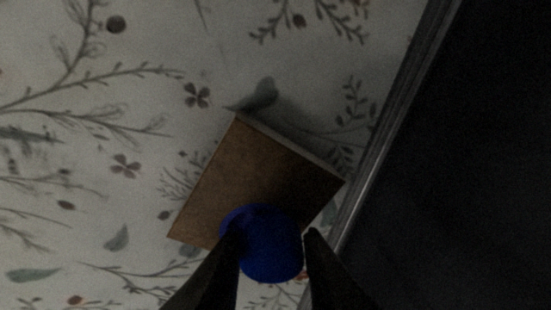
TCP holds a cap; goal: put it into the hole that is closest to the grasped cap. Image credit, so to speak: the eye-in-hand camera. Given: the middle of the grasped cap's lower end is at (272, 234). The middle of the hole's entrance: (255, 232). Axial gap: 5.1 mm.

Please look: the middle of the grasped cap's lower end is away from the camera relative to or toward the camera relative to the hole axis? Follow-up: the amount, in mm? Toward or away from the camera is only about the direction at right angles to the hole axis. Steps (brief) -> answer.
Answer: Leading end at (272, 234), hole at (255, 232)
Gap along the axis ≈ 5.1 mm
Pushed straight in, it lands at (270, 226)
Its miss has a component of 3.1 px toward the camera
Scale that way ≈ 1.36 px/mm
Offset = 3.1 / 1.36 = 2.3 mm
Final answer: 2.3 mm toward

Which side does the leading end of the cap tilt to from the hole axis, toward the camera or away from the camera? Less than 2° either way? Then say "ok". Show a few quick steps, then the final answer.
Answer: Leading end at (272, 234)
10 mm back along its center line: (271, 251)
If it were straight, that would be at (274, 250)
The difference has a component of 1.0 px away from the camera
At about 1.47 px/mm, that's 1.0 / 1.47 = 0.7 mm
Its rear end leans asin(0.7 / 10) = 4° that way, so its leading end points toward the camera
Final answer: Toward

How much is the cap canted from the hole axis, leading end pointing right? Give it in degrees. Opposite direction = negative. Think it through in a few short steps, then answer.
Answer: Leading end at (272, 234)
10 mm back along its center line: (271, 251)
If it were straight, that would be at (274, 250)
The difference has a component of 2.7 px left
At about 2.1 px/mm, that's 2.7 / 2.1 = 1.3 mm
Its rear end leans asin(1.3 / 10) = 7° that way, so its leading end points right
Final answer: 7
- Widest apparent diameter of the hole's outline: 59 px
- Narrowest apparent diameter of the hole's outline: 43 px
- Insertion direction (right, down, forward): [-0.14, -0.40, 0.91]
